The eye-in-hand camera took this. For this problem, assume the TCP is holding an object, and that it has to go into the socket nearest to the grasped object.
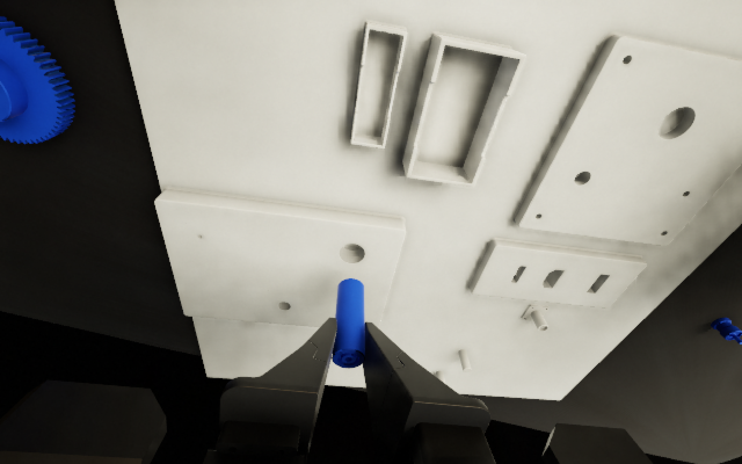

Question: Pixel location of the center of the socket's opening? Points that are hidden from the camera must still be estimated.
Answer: (352, 253)
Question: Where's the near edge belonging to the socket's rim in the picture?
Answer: (352, 243)
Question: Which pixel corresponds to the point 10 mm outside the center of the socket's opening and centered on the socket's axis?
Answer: (351, 264)
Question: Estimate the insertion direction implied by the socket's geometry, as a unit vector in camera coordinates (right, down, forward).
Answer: [-0.02, -0.60, 0.80]
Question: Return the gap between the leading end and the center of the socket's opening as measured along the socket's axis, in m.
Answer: 0.0249 m
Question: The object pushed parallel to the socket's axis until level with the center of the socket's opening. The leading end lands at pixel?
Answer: (352, 260)
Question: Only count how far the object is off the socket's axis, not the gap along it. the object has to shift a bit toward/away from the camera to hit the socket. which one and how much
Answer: toward, 5.7 mm
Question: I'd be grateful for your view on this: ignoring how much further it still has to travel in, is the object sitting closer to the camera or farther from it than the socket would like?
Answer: farther
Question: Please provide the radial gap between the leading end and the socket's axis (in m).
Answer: 0.0057 m
